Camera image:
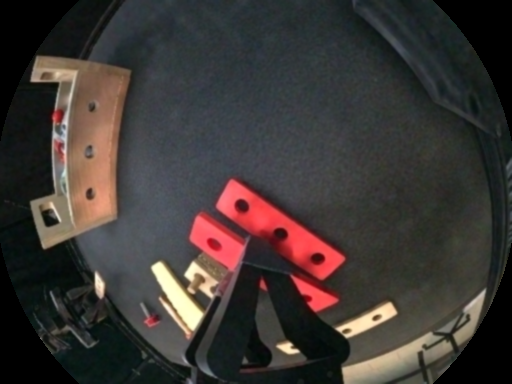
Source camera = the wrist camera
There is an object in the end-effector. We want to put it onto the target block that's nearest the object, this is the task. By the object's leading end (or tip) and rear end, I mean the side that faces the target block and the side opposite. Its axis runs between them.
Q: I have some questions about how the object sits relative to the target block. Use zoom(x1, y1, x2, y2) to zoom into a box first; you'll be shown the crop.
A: zoom(170, 90, 420, 340)
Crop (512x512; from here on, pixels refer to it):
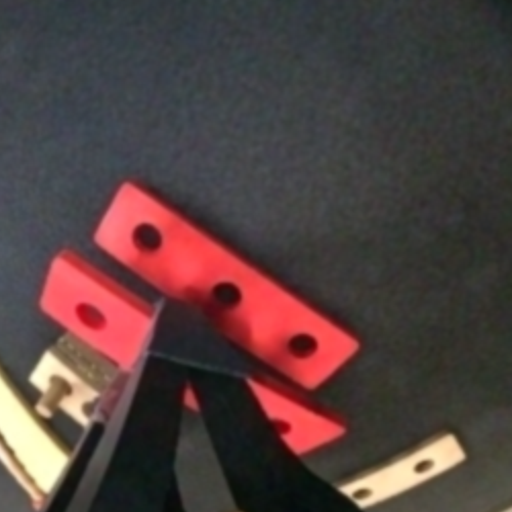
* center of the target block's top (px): (225, 295)
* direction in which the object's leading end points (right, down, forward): [0.34, -0.43, 0.83]
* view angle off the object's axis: 53°
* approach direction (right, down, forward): [0.30, -0.22, 0.93]
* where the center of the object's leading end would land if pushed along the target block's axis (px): (212, 324)

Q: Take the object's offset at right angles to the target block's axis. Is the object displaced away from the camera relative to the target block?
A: Yes

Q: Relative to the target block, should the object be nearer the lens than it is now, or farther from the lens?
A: Nearer

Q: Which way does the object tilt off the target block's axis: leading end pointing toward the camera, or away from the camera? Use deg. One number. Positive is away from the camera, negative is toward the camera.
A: -13

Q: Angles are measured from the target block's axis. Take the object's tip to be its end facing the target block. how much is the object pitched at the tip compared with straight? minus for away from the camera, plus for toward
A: +13°
